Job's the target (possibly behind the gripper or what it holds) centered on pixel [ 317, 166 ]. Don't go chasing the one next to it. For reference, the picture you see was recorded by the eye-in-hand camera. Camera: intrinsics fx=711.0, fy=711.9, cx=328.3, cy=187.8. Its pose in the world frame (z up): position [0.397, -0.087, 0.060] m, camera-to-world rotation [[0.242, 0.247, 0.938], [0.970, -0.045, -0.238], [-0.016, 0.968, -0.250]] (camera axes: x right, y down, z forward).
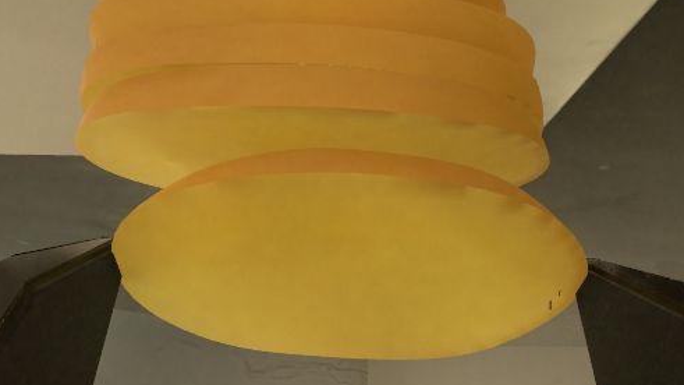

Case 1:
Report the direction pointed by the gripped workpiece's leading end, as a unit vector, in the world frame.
[0.39, -0.09, -0.91]

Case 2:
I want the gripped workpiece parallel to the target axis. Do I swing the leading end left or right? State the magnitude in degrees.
0°

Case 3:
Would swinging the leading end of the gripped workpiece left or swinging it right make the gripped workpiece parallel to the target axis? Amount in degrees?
0°

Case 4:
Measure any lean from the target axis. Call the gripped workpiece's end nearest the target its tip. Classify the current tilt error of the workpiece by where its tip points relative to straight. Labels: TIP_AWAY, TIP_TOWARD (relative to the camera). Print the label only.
TIP_AWAY

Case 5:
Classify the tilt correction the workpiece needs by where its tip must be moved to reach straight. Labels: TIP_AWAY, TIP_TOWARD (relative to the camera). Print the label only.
TIP_TOWARD

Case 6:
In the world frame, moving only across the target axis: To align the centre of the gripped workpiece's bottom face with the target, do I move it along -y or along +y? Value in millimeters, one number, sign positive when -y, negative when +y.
5.1

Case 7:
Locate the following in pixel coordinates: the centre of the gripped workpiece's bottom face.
[349, 251]

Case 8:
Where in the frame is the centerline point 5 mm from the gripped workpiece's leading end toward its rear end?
[349, 279]

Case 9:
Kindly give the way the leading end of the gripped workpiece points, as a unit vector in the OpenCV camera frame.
[0.02, -0.78, 0.62]

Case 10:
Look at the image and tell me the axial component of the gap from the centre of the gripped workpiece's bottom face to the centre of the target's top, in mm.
13.4

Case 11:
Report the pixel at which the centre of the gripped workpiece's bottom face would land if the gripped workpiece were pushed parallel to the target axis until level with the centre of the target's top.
[350, 166]
